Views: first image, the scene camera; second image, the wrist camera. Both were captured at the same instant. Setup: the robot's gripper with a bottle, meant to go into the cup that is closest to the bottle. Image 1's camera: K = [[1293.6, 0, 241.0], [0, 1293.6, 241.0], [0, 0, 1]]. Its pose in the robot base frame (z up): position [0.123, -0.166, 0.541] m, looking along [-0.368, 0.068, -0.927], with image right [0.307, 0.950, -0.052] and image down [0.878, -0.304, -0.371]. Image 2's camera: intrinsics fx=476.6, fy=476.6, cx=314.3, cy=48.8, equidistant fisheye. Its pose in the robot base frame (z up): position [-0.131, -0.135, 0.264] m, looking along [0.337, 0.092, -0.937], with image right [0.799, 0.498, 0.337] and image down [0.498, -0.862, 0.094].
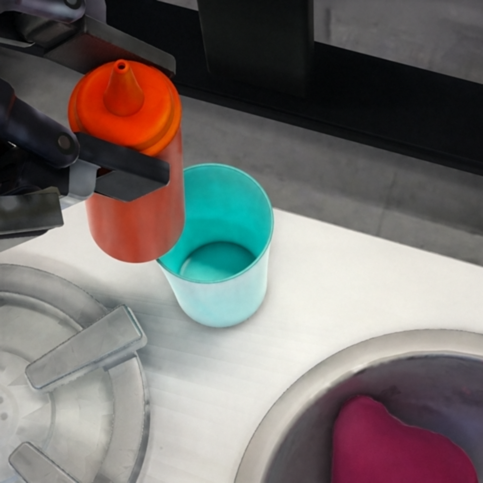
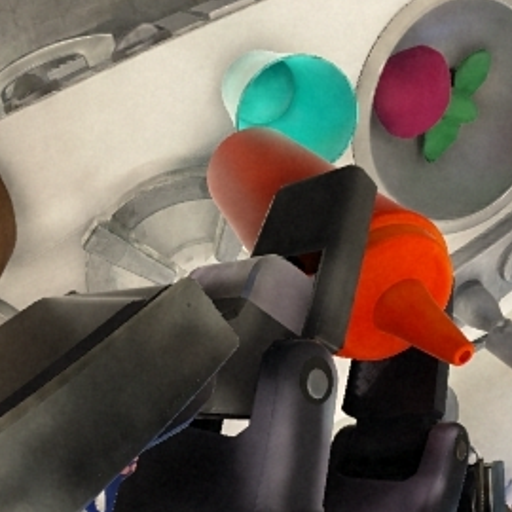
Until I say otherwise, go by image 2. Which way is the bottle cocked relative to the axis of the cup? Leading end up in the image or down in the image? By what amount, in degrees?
Down, 3 degrees
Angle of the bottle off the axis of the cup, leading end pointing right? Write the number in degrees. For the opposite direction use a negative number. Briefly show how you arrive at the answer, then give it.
Leading end at (255, 174)
50 mm back along its center line: (310, 225)
If it were straight, that would be at (297, 237)
The difference has a component of 13.2 px right
At about 3.66 px/mm, that's 13.2 / 3.66 = 3.6 mm
Its back end leans asin(3.6 / 50) = 4° that way, so its leading end points left
Final answer: -4
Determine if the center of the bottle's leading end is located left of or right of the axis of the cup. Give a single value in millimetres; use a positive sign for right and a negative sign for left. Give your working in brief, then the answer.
Leading end at (255, 174), cup at (299, 118)
Gap along the axis ≈ 6.9 mm
Pushed straight in, it lands at (251, 167)
Its miss has a component of 49.8 px left
Scale that way ≈ 2.62 px/mm
Offset = 49.8 / 2.62 = 19.0 mm
Final answer: -19.0
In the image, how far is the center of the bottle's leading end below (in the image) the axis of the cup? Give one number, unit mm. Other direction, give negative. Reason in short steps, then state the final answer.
Leading end at (255, 174), cup at (299, 118)
Gap along the axis ≈ 6.9 mm
Pushed straight in, it lands at (251, 167)
Its miss has a component of 44.9 px down in the image
Scale that way ≈ 2.57 px/mm
Offset = 44.9 / 2.57 = 17.5 mm
Final answer: 17.5
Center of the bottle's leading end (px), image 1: (136, 218)
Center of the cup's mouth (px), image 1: (208, 222)
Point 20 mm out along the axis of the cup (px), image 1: (204, 200)
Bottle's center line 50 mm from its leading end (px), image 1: (131, 161)
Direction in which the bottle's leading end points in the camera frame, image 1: [-0.04, 0.37, 0.93]
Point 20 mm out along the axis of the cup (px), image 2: (318, 132)
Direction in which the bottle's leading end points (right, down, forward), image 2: [-0.40, -0.04, 0.91]
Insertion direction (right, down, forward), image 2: [-0.34, -0.09, 0.94]
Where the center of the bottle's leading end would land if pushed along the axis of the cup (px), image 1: (139, 226)
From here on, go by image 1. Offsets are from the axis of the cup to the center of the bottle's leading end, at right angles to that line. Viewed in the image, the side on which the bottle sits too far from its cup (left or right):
Left
